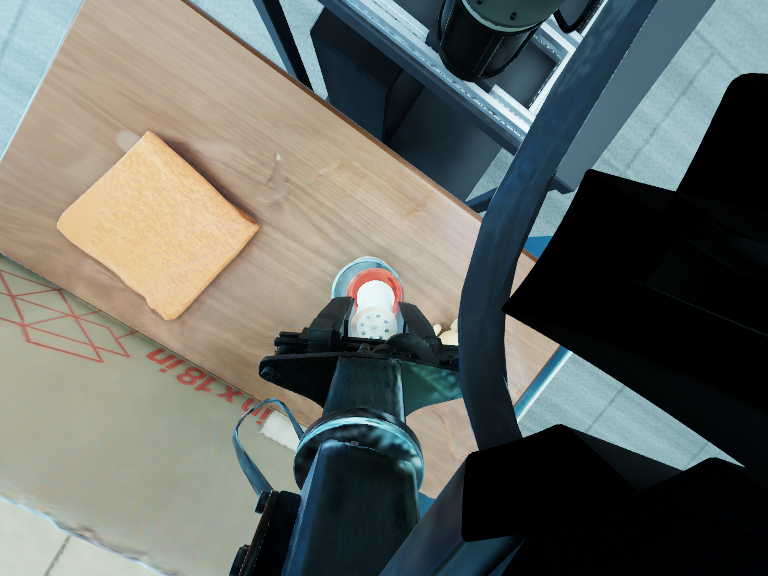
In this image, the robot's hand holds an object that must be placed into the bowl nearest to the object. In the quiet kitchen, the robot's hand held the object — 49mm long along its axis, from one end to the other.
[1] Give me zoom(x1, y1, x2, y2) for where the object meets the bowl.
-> zoom(330, 240, 430, 340)
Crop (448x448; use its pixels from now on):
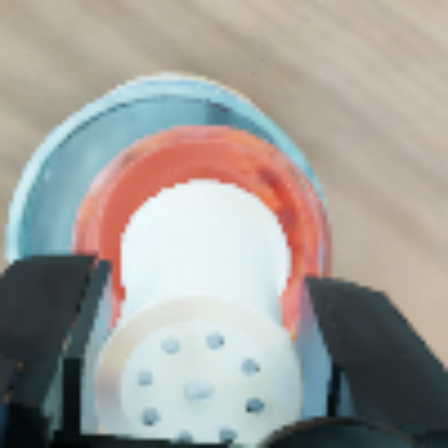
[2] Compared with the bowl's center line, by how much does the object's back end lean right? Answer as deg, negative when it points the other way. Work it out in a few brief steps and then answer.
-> Leading end at (204, 260)
30 mm back along its center line: (201, 333)
If it were straight, that would be at (207, 298)
The difference has a component of 5.7 px left
At about 6.61 px/mm, that's 5.7 / 6.61 = 0.9 mm
Its back end leans asin(0.9 / 30) = 2° that way, so its leading end points right
Final answer: -2
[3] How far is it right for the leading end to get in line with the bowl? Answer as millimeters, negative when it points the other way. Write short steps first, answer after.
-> Leading end at (204, 260), bowl at (202, 256)
Gap along the axis ≈ 5.4 mm
Pushed straight in, it lands at (204, 254)
Its miss has a component of 2.2 px right
Scale that way ≈ 5.57 px/mm
Offset = 2.2 / 5.57 = 0.4 mm
Final answer: -0.4
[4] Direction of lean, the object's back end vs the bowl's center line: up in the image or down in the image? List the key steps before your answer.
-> Leading end at (204, 260)
30 mm back along its center line: (201, 333)
If it were straight, that would be at (207, 298)
The difference has a component of 35.7 px down in the image
At about 6.44 px/mm, that's 35.7 / 6.44 = 5.5 mm
Its back end leans asin(5.5 / 30) = 11° that way, so its leading end points up in the image
Final answer: Down
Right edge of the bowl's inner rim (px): (320, 255)
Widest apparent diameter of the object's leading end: 167 px
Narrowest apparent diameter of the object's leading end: 155 px
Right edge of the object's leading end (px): (288, 260)
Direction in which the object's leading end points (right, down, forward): [-0.01, -0.33, 0.94]
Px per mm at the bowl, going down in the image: 5.5
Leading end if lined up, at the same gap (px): (202, 262)
